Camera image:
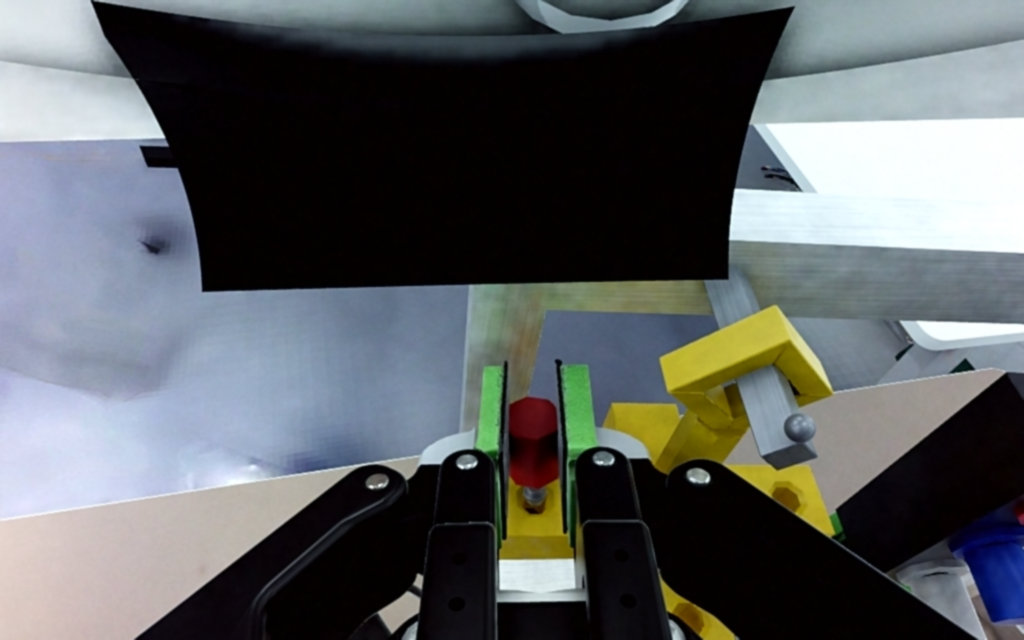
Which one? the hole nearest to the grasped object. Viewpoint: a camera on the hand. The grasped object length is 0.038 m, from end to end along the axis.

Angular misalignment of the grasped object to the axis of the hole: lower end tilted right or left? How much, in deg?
Right, 12°

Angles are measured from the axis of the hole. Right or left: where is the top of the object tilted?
left

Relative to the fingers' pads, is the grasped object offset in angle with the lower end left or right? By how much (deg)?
Right, 1°

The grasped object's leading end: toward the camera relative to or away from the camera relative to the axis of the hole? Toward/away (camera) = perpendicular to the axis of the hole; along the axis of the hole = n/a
Toward

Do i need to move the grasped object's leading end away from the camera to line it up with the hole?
Yes

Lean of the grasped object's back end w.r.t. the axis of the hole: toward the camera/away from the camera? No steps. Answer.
Away

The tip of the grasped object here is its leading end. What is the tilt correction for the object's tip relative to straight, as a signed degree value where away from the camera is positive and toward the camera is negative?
+10°

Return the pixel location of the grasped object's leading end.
[535, 502]

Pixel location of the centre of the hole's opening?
[535, 498]

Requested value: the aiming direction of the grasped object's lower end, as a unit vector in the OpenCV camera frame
[0.05, 0.79, 0.61]

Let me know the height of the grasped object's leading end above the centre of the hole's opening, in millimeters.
2.0 mm

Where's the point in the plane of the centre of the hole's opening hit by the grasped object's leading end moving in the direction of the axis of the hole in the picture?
[534, 504]
